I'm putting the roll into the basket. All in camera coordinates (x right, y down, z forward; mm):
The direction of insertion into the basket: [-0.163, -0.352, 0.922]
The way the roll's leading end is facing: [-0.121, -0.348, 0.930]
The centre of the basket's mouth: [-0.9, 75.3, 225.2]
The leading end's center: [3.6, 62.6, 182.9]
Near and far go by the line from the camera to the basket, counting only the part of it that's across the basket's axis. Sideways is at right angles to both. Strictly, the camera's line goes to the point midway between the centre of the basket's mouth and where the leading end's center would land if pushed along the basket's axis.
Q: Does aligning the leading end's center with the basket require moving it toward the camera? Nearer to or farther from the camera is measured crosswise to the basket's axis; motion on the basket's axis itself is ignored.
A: No
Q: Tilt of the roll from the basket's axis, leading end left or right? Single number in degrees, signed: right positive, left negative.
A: 2
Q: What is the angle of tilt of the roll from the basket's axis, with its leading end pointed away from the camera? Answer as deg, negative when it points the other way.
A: 1
